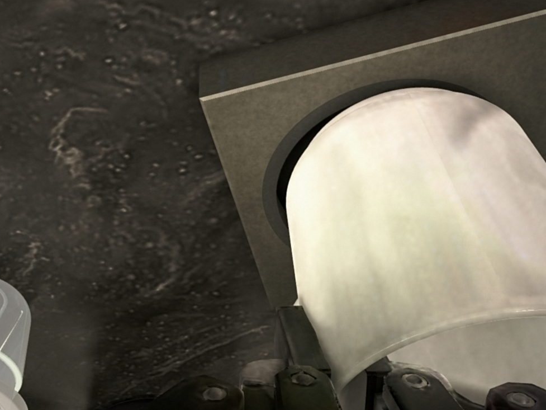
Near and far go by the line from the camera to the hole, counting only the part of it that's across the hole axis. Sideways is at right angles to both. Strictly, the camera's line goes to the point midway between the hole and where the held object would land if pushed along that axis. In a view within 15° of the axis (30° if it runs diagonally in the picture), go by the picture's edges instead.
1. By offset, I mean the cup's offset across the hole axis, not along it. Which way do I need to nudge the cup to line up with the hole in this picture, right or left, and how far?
Left, 5.2 mm
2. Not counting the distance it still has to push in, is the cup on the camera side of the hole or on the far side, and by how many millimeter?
On the camera side, 8.2 mm.
